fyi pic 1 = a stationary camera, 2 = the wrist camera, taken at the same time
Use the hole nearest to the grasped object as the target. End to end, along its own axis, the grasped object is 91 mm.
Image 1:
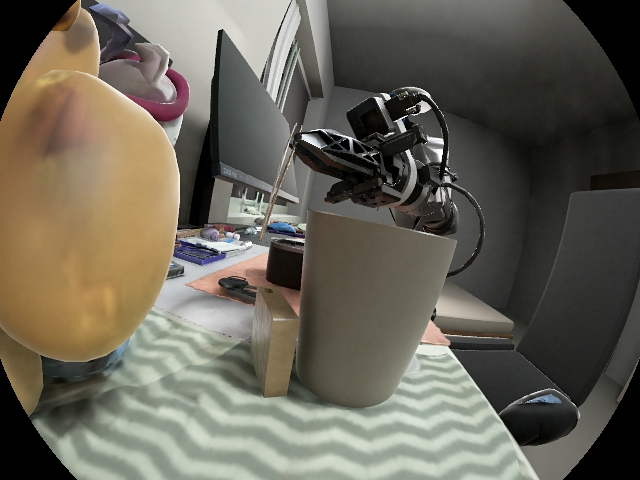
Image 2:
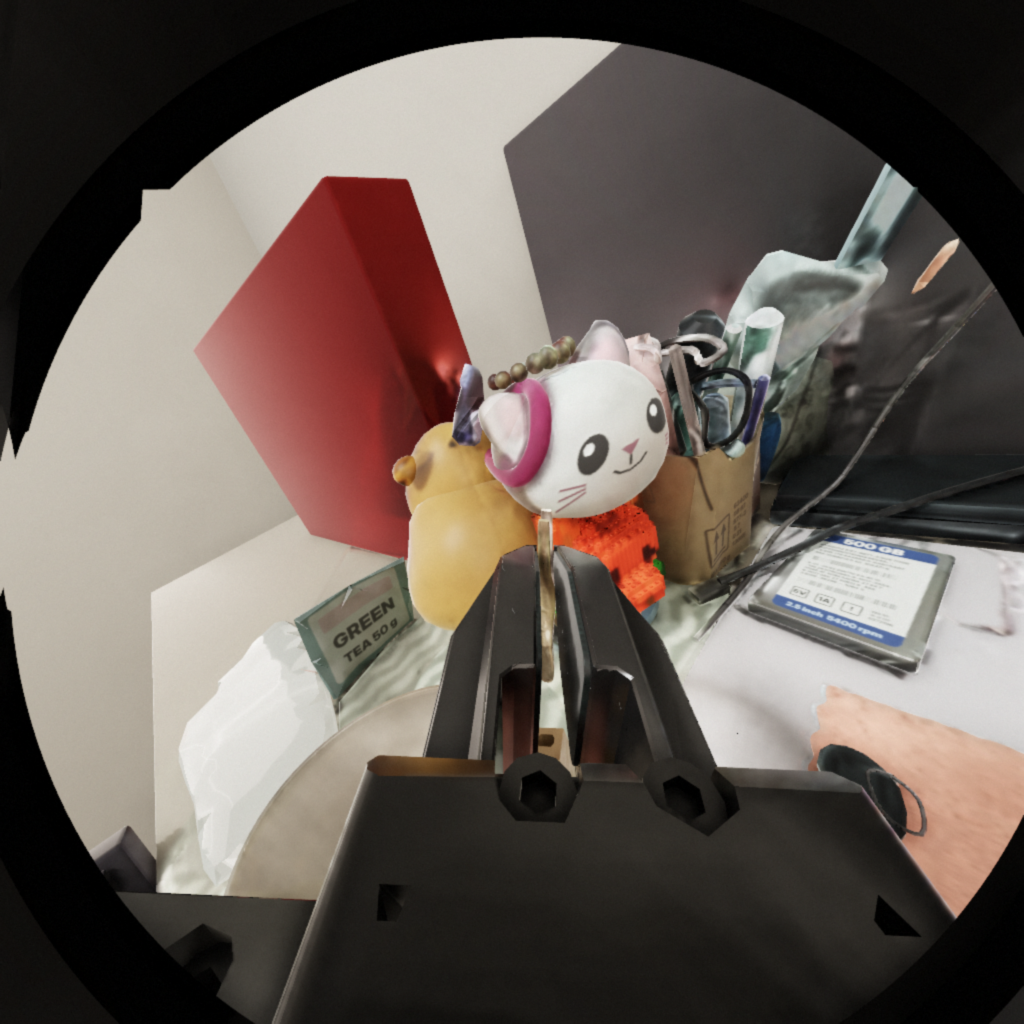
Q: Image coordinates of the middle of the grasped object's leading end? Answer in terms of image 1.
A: (260, 240)
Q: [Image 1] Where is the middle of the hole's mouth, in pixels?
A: (268, 290)
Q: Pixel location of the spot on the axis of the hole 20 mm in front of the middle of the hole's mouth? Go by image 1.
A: (273, 259)
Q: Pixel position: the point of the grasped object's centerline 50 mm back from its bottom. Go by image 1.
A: (282, 169)
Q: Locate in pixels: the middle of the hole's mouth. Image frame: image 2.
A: (545, 740)
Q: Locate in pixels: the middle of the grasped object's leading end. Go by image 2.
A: (546, 680)
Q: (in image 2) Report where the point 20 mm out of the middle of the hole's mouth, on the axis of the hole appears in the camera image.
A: (532, 711)
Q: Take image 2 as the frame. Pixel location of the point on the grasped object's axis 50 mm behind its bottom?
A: (546, 608)
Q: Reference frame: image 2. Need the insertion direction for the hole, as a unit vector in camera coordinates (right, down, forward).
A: [0.31, 0.85, 0.42]
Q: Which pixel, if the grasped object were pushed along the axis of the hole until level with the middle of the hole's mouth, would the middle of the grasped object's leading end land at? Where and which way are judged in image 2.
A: (564, 723)
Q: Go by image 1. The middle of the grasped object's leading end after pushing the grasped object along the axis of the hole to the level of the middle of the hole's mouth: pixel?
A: (253, 285)
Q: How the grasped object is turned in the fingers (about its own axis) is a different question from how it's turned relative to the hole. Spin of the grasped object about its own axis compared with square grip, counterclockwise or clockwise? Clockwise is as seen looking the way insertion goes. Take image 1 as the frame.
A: Clockwise
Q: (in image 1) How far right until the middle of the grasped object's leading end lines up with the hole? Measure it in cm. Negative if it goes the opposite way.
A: 0.94
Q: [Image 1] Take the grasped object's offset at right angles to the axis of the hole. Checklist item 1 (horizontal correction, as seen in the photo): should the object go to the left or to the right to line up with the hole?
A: Right
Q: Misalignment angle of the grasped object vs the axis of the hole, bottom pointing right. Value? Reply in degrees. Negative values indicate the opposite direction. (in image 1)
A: -6
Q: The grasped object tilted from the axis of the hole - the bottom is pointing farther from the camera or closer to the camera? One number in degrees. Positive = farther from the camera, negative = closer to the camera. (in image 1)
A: -19
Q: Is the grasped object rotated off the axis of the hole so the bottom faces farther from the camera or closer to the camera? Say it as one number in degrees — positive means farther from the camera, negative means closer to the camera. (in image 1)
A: -19
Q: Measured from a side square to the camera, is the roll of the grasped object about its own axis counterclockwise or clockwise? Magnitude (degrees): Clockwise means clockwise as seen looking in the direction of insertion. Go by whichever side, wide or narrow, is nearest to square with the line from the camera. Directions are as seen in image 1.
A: Can't tell exactly from this view: probably between 10 degrees clockwise and 36 degrees counterclockwise. I'd look again from closer, or from another side.
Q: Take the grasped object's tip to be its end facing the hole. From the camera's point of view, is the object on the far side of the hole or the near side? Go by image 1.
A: The far side
